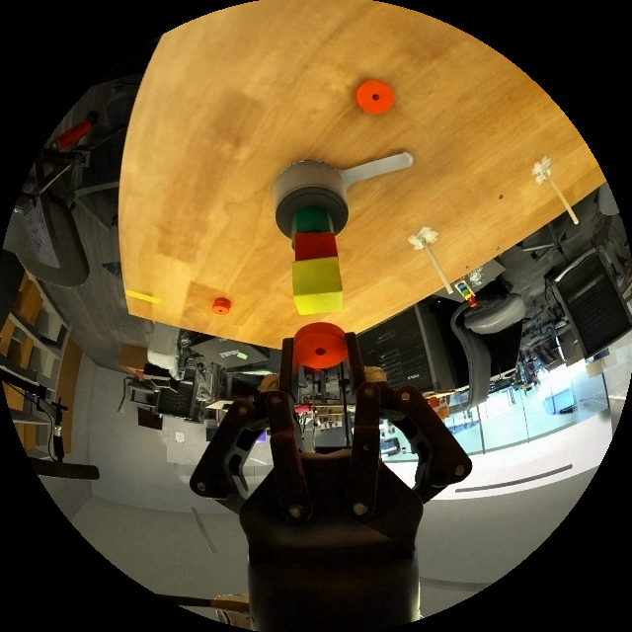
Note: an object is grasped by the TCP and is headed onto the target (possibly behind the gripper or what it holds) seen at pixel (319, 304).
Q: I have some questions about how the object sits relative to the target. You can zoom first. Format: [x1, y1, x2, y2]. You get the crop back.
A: [240, 270, 360, 390]
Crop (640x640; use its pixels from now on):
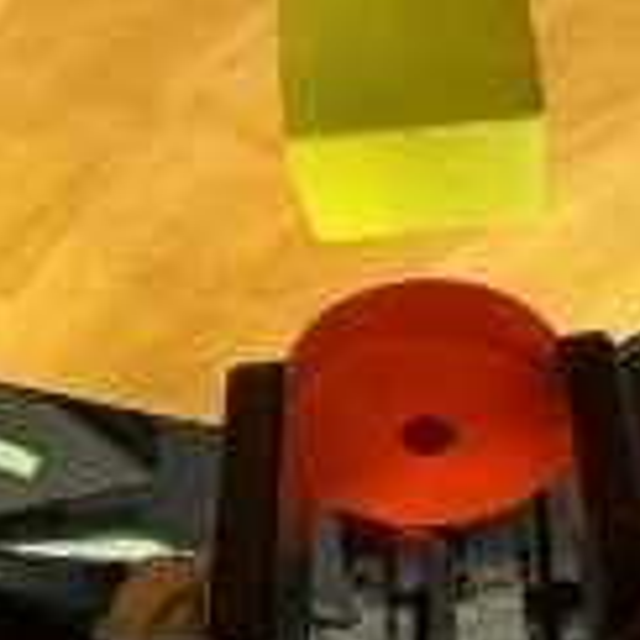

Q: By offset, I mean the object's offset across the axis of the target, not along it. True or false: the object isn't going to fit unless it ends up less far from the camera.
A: True

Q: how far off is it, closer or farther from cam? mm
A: farther, 2.2 mm

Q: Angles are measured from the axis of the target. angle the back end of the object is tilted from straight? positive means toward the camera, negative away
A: +21.1°

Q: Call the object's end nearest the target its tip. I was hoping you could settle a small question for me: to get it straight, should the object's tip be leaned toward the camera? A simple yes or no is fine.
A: Yes

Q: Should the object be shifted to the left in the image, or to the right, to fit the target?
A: It should be shifted to the right.

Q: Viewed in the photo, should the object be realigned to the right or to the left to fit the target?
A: Right

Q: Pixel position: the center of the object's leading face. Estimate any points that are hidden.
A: (425, 379)

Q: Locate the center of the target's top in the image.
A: (422, 186)

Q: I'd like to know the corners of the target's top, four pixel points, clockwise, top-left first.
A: (280, 144), (547, 114), (546, 222), (315, 247)

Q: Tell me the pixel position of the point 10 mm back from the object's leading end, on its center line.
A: (429, 439)

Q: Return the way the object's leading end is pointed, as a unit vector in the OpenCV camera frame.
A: [-0.03, -0.65, 0.76]

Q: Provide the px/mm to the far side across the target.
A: 3.8

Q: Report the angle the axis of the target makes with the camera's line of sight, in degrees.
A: 58.7°

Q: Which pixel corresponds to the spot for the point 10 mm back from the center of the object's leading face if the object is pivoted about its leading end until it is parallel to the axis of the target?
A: (431, 453)

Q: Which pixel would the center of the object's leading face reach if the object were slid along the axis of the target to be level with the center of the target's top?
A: (410, 195)
